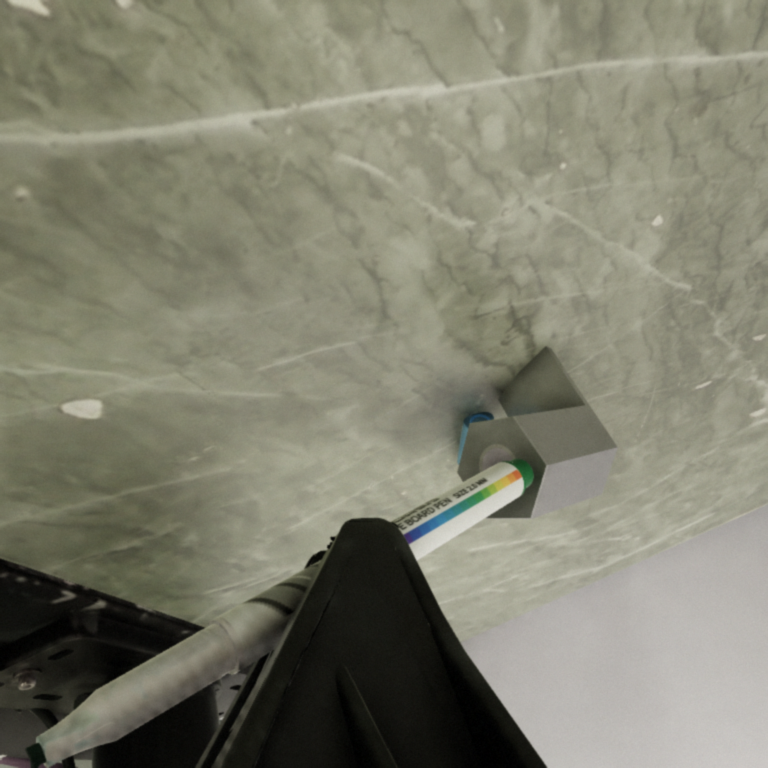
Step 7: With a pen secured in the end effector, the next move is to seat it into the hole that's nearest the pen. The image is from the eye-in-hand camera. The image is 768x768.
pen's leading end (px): [520, 472]
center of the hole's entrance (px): [498, 469]
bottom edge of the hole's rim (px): [504, 489]
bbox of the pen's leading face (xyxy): [507, 457, 534, 487]
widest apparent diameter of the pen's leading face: 32 px
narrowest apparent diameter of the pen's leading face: 25 px
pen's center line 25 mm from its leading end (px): [471, 501]
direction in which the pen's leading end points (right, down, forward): [0.68, -0.20, 0.70]
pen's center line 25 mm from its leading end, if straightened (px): [464, 487]
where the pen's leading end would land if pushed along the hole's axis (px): [524, 471]
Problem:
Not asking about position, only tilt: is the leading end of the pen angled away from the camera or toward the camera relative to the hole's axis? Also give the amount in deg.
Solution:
away, 1.5 degrees
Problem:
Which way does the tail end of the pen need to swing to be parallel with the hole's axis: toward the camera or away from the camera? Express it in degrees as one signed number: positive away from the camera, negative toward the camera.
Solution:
1.5
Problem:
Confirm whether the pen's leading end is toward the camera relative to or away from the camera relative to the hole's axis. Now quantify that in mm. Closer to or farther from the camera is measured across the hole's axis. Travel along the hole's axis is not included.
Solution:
toward, 9.2 mm
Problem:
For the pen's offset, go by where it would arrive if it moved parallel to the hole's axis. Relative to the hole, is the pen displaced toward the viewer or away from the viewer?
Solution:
Toward the viewer
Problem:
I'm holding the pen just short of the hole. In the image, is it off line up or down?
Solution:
down
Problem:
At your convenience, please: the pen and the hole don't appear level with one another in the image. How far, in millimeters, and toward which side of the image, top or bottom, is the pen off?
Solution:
Toward the bottom, 2.5 mm
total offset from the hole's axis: 9.5 mm
